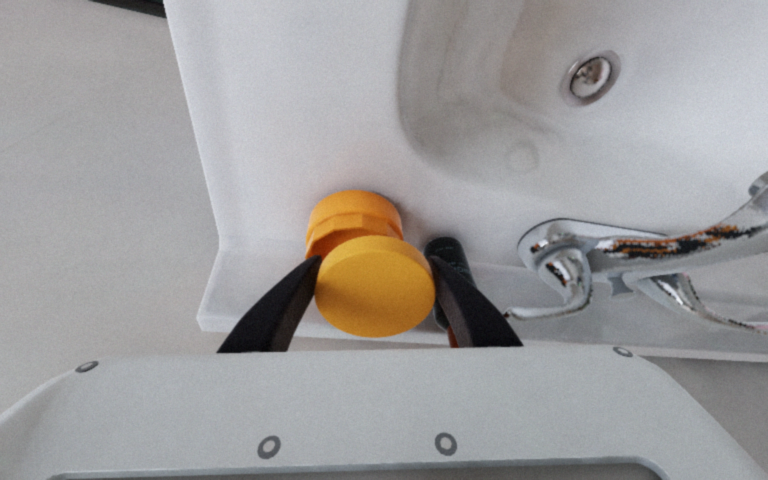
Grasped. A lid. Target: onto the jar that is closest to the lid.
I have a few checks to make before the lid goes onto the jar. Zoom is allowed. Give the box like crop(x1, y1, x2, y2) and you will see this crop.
crop(240, 160, 490, 410)
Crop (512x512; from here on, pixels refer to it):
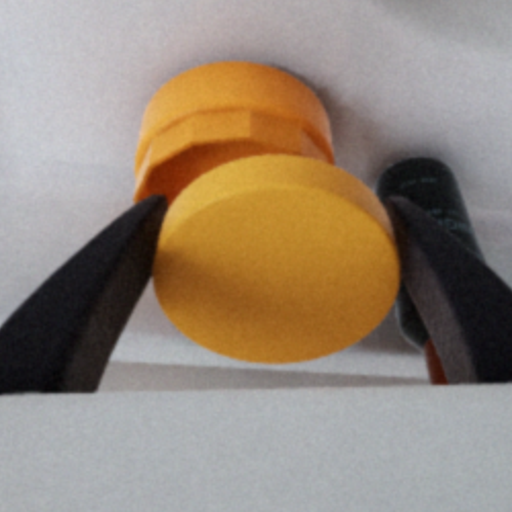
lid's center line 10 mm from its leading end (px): (277, 271)
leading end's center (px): (277, 249)
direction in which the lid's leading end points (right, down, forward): [-0.03, -0.56, 0.83]
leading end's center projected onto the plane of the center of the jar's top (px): (275, 208)
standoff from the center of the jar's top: 17.1 mm
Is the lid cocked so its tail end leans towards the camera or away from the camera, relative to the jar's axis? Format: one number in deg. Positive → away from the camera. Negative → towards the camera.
-11.3
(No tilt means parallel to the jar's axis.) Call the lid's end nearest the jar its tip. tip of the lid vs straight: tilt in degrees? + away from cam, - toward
+11.3°
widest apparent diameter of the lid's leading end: 232 px
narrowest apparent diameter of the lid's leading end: 173 px
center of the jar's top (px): (235, 209)
